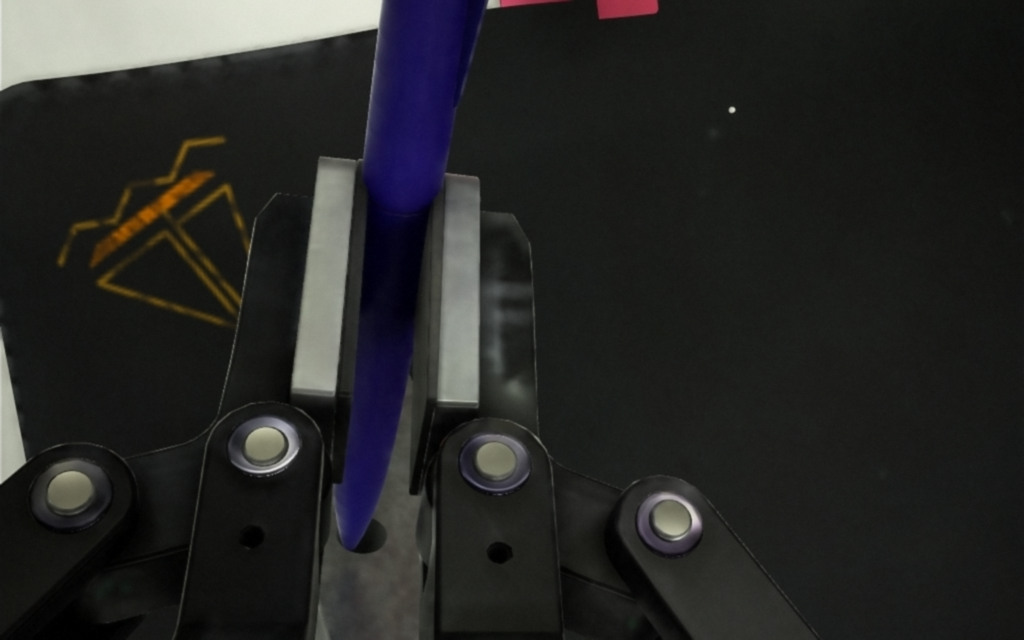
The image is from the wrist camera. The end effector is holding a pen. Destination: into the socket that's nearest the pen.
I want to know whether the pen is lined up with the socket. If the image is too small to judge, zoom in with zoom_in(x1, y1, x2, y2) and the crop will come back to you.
zoom_in(230, 400, 470, 640)
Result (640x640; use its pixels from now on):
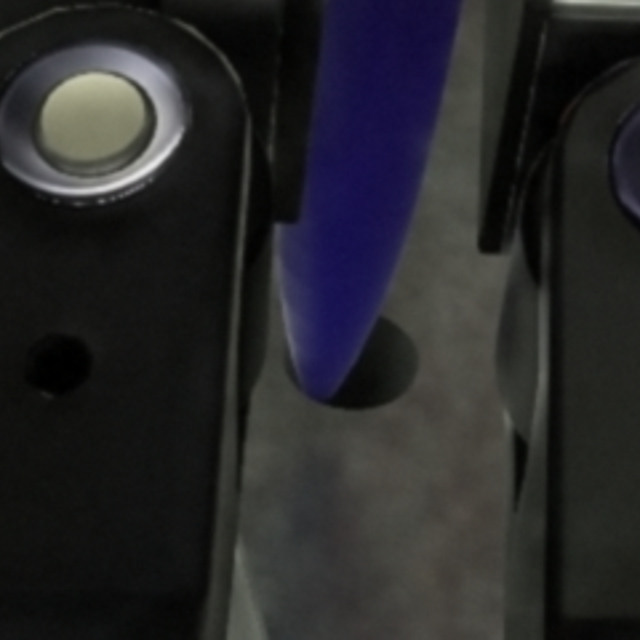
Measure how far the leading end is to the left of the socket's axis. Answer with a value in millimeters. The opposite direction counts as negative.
1.9
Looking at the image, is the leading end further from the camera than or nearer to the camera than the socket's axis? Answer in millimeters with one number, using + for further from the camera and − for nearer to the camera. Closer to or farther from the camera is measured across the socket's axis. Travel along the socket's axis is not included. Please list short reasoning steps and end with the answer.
Leading end at (319, 386), socket at (350, 358)
Gap along the axis ≈ 3.0 mm
Pushed straight in, it lands at (314, 415)
Its miss has a component of 60.8 px nearer to the camera
Scale that way ≈ 10.52 px/mm
Offset = 60.8 / 10.52 = 5.8 mm
Answer: -5.8
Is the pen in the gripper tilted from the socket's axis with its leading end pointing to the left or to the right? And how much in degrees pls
0 degrees
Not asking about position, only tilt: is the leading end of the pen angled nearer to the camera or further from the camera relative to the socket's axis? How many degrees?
further, 13 degrees
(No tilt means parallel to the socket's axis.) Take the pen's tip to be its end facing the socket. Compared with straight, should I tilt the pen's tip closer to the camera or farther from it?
Closer to the camera.
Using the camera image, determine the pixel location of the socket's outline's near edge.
(343, 409)
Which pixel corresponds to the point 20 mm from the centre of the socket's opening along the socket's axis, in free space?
(383, 152)
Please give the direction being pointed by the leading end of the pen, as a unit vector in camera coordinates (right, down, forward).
[-0.18, 0.67, 0.72]
